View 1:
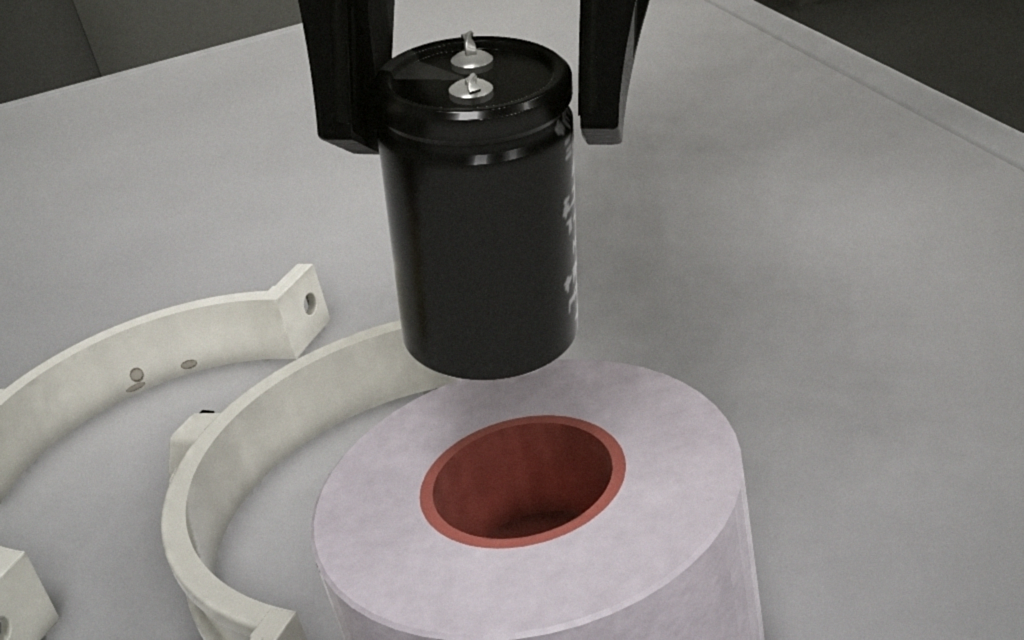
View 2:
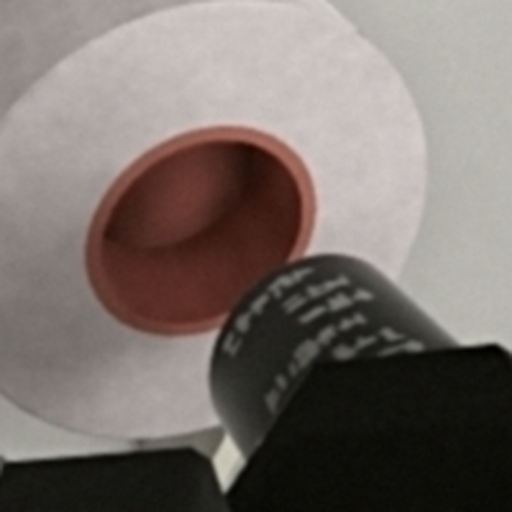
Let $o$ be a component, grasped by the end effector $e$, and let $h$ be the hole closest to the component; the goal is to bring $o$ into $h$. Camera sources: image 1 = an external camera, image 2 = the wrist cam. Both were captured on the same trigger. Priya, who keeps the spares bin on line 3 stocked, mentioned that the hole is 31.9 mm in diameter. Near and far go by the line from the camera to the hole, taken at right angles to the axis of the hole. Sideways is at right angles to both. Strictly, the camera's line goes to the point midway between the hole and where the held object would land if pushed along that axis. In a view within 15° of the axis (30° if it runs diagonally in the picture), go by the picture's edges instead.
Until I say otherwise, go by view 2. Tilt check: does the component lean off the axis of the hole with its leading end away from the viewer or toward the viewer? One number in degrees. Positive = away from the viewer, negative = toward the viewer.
8
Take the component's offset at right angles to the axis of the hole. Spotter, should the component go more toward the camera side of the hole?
No
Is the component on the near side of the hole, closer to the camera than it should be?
Yes
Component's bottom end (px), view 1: [490, 332]
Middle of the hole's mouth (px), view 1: [521, 477]
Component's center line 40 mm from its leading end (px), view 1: [473, 99]
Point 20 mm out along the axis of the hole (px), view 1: [499, 382]
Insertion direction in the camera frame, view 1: [0.19, 0.85, 0.49]
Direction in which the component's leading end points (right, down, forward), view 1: [0.05, 0.82, 0.57]
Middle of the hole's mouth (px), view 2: [204, 234]
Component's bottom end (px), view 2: [307, 351]
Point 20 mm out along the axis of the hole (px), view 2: [251, 314]
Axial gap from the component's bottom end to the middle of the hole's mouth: 31.8 mm
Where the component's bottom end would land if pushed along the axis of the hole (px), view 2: [224, 217]
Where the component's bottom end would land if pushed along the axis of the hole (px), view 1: [527, 489]
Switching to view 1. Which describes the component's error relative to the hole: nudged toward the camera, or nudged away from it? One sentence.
It's nudged toward the camera.
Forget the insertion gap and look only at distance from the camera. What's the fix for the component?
Move it away from the camera.
